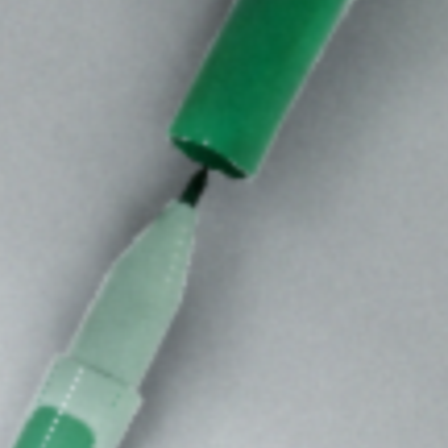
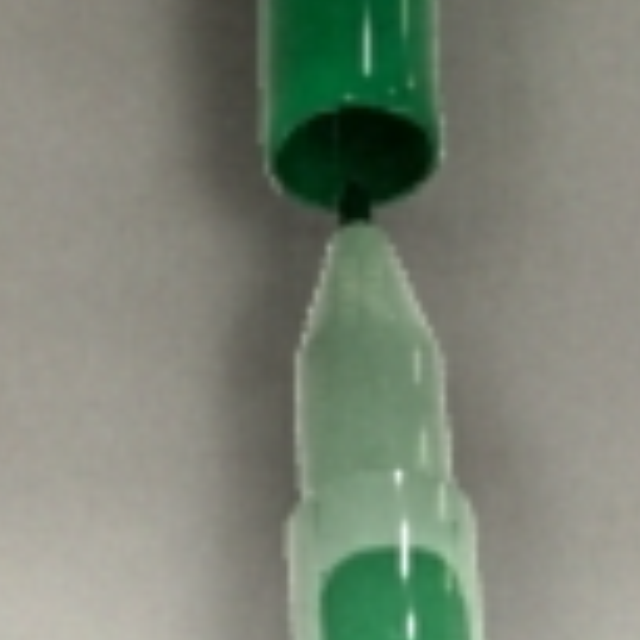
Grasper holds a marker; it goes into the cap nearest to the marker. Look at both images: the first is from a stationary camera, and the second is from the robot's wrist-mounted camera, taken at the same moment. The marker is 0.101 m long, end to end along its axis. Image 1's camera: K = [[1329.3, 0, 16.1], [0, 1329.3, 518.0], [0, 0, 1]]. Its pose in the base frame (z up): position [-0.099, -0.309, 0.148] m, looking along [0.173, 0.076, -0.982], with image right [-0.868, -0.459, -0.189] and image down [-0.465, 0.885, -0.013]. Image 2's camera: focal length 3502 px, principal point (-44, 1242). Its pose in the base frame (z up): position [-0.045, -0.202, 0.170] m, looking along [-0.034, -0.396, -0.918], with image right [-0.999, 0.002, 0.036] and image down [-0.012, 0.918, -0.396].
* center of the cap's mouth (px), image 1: (208, 158)
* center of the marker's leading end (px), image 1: (207, 163)
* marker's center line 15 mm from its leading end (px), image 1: (142, 292)
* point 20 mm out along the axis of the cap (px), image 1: (120, 331)
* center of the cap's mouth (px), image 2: (353, 157)
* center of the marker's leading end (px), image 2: (352, 170)
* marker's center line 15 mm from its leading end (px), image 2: (368, 378)
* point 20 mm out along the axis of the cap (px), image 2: (368, 450)
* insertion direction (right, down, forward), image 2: [0.00, -0.93, 0.36]
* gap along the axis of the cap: 0.3 mm
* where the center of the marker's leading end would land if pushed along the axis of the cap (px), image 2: (352, 166)
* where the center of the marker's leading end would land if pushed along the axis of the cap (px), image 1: (209, 160)

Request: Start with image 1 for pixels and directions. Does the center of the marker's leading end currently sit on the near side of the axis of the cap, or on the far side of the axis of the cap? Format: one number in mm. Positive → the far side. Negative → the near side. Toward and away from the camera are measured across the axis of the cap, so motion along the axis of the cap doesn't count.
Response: 0.8

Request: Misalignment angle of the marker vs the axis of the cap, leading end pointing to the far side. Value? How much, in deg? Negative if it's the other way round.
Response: 3

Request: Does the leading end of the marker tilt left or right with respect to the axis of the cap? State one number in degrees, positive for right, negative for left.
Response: 0
